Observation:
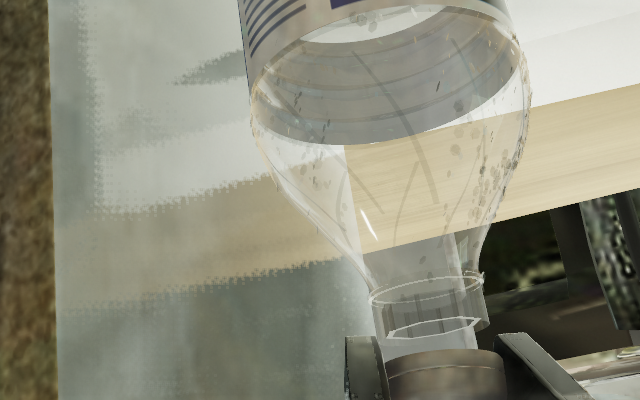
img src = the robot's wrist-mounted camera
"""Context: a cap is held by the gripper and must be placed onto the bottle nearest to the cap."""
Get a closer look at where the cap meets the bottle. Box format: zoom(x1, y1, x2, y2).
zoom(380, 210, 570, 400)
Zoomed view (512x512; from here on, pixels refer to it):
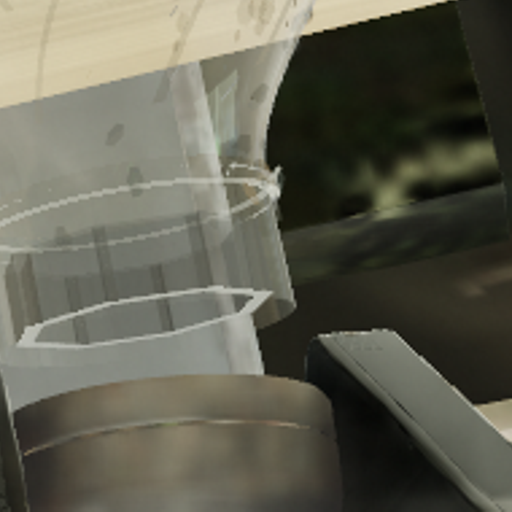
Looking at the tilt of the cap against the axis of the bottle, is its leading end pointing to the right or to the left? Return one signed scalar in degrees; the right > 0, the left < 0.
4
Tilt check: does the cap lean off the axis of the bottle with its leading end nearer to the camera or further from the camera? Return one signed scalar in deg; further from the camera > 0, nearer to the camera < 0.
6
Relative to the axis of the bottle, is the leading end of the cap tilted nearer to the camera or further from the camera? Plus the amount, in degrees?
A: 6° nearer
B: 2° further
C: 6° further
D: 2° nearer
C
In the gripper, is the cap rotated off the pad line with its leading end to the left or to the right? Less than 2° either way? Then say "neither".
neither
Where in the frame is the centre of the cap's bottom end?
(161, 415)
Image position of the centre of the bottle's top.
(142, 319)
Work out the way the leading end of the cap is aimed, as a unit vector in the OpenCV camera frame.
[-0.06, -0.90, 0.43]
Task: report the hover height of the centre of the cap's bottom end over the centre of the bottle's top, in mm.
7.5 mm
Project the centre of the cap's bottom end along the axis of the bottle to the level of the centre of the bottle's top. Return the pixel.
(142, 322)
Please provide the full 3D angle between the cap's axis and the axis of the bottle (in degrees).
7°
